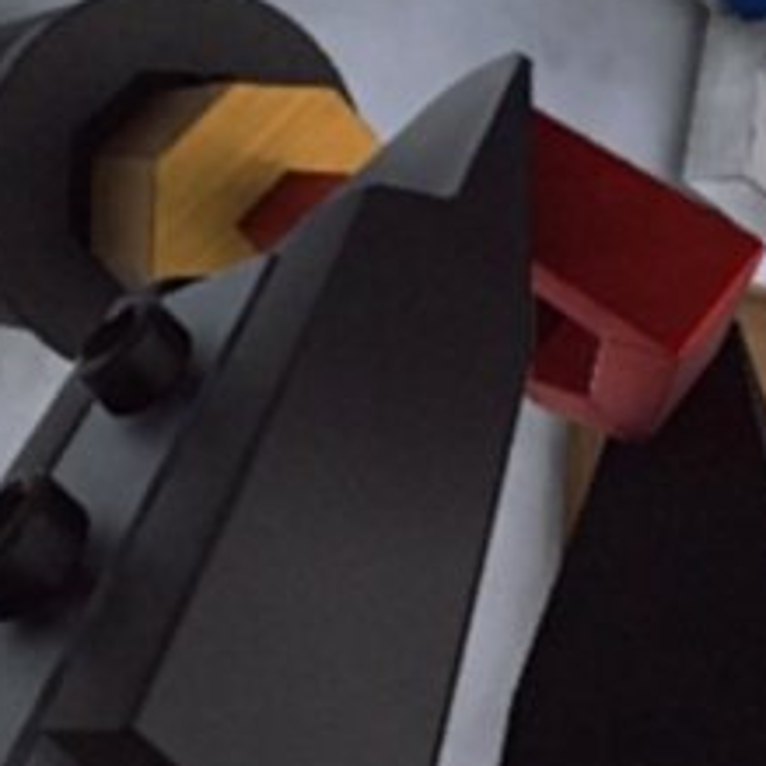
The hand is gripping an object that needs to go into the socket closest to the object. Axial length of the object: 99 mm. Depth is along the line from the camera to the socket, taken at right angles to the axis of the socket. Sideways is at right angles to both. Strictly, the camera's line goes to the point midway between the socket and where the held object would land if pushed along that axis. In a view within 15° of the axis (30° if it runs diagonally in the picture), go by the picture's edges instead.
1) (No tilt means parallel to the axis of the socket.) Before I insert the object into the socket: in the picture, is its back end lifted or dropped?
Lifted

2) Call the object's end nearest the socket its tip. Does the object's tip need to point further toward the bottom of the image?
No

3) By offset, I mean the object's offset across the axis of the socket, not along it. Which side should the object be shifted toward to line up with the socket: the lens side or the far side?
the lens side

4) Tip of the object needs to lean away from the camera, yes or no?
Yes

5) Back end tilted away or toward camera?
away

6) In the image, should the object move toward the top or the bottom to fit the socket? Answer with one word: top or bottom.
top

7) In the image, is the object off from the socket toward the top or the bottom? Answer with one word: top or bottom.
bottom

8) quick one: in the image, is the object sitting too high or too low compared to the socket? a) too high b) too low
b
